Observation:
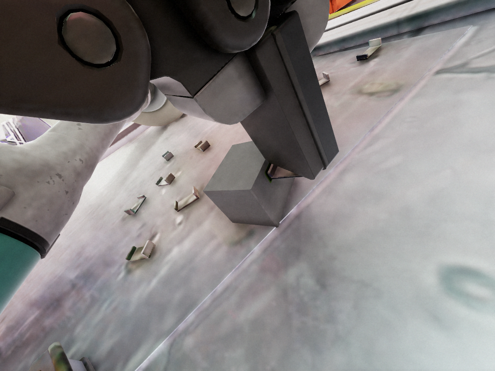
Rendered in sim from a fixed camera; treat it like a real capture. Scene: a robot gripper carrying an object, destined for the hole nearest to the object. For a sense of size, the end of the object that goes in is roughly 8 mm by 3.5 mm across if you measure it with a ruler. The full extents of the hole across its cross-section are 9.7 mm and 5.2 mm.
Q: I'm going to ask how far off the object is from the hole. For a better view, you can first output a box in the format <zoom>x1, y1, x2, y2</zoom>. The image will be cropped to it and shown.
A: <zoom>220, 120, 320, 220</zoom>
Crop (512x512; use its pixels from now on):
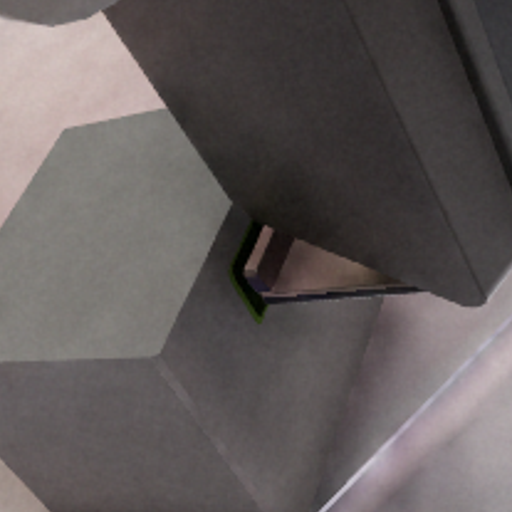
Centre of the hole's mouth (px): [266, 249]
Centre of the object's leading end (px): [272, 249]
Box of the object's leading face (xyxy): [240, 191, 301, 307]
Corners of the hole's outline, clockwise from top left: [272, 180], [298, 228], [260, 319], [230, 271]
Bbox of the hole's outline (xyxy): [230, 180, 298, 319]
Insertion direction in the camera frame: [-0.79, 0.04, 0.61]
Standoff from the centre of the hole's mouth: 2.6 mm
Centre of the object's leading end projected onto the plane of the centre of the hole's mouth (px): [241, 252]
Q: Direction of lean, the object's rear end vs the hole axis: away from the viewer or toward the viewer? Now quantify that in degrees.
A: Toward, 5 degrees
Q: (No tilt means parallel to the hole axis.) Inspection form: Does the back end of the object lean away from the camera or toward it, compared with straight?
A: The back end leans 5° toward the camera.
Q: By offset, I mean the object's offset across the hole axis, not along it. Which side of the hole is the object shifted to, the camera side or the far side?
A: The camera side, 3.5 mm.
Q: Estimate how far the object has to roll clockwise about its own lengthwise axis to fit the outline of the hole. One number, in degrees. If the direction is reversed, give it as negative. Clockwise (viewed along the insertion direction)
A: 3
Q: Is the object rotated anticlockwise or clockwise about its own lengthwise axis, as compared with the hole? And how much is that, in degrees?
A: Anticlockwise, 3 degrees
